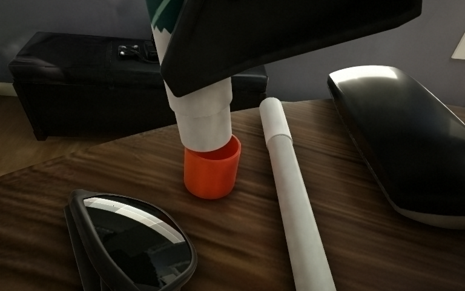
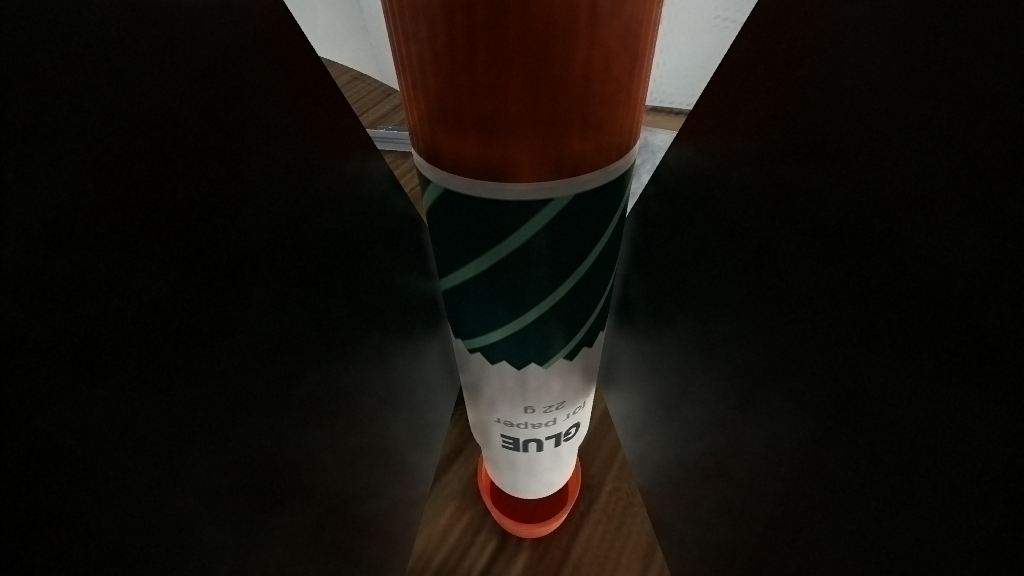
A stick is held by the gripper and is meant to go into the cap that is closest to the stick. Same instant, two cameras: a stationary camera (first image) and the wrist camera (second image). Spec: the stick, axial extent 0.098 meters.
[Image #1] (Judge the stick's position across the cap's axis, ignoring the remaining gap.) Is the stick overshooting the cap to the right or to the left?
left

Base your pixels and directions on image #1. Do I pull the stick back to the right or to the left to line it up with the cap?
right

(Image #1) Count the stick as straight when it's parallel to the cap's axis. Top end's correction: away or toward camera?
away

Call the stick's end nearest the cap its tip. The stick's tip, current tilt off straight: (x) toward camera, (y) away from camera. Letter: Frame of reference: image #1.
y

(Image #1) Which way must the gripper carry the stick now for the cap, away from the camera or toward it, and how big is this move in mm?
Away from the camera, 0.9 mm.

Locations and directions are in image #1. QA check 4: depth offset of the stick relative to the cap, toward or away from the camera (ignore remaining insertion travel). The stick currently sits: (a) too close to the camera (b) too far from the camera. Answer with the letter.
a

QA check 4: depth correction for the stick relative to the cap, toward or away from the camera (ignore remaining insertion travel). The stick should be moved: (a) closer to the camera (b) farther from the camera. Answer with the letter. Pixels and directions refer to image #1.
b

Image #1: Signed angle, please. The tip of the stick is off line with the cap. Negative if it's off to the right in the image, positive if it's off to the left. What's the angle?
-11°
